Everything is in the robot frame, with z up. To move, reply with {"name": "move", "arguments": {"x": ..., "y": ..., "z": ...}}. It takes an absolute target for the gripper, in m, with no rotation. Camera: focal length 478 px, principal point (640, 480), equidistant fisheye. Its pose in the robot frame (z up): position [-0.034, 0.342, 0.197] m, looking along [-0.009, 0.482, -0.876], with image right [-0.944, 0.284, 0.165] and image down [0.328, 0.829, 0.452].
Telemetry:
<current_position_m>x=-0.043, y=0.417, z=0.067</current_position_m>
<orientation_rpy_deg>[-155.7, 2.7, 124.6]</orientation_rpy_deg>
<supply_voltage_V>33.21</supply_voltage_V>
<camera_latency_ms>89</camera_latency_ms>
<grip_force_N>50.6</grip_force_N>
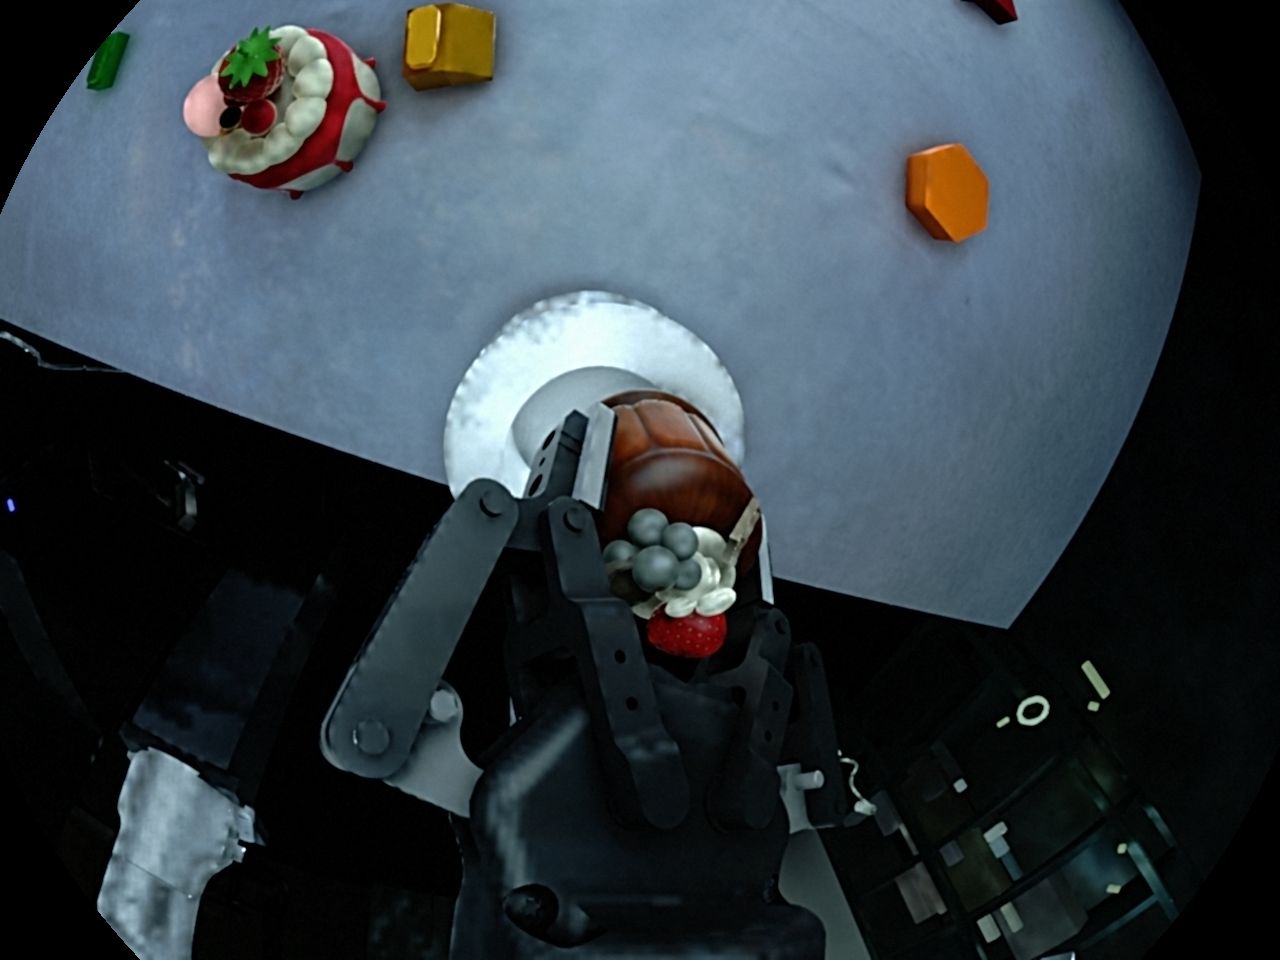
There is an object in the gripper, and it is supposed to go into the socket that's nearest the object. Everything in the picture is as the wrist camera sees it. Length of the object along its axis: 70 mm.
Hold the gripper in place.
{"name": "move", "arguments": {"x": -0.043, "y": 0.417, "z": 0.067}}

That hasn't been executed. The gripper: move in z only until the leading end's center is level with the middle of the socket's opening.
{"name": "move", "arguments": {"x": -0.043, "y": 0.417, "z": 0.064}}
